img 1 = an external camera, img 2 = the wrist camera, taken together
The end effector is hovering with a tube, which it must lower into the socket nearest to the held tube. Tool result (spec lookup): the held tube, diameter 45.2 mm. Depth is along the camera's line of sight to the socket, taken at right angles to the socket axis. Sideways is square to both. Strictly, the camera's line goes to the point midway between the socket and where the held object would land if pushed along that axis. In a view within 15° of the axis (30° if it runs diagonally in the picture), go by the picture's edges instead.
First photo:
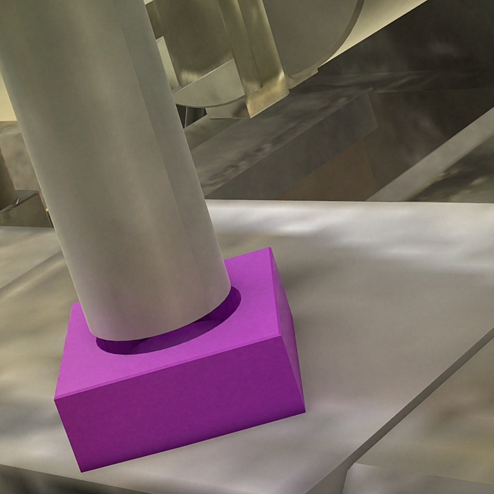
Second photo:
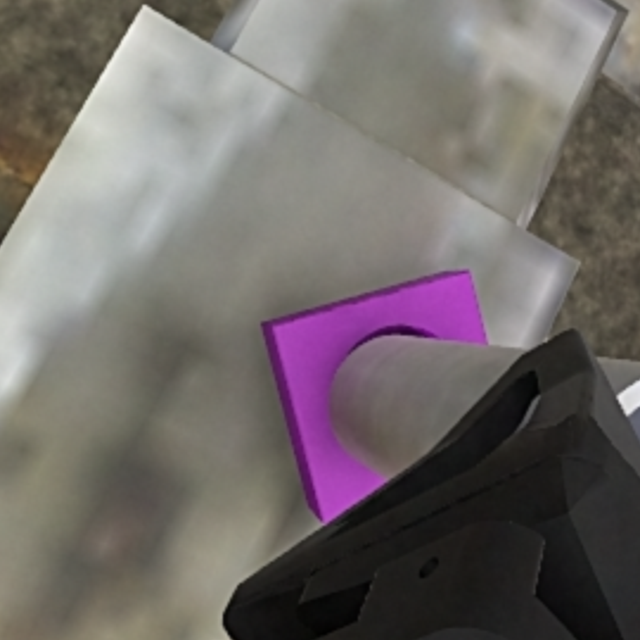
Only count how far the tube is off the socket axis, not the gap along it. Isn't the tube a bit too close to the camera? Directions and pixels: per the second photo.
Yes
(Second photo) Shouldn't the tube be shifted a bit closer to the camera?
No
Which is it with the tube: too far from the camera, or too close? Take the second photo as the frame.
Too close to the camera, 2 mm.
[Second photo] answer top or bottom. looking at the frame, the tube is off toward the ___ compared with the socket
bottom
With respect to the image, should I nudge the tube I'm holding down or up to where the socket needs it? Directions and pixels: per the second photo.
up
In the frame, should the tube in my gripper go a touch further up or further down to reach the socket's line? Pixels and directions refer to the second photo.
up
